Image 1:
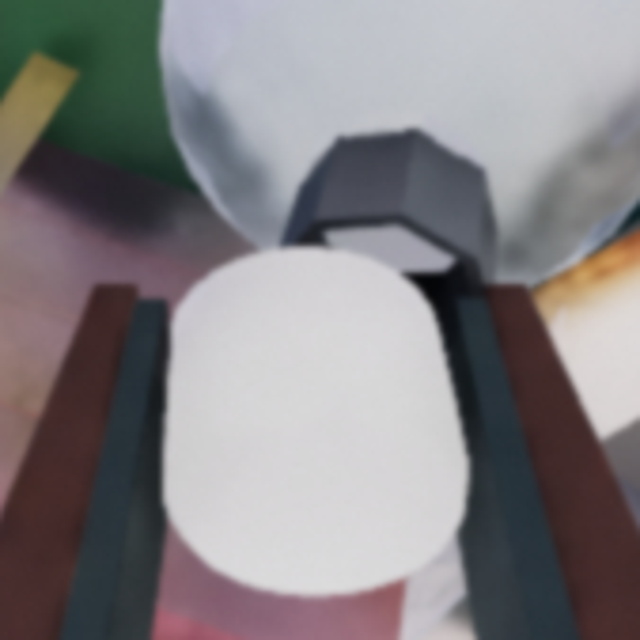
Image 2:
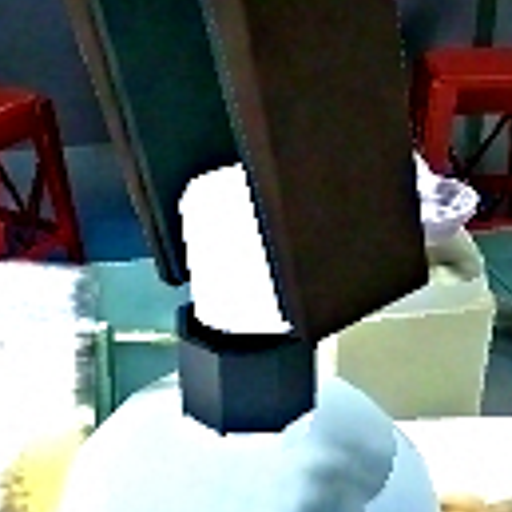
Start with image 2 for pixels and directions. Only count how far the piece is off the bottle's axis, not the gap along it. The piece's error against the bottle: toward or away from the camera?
Toward
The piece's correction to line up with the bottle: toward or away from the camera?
Away
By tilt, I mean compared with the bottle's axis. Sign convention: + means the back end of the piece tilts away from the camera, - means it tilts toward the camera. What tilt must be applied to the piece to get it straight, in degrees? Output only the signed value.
-10.3
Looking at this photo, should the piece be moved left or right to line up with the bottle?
It should be moved left.
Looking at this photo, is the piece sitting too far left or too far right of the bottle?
It's sitting too far right.
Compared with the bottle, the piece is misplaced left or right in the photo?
Right
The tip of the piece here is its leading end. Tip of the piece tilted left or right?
Right
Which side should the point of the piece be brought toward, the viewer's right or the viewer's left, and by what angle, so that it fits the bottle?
The viewer's left, 6.9°
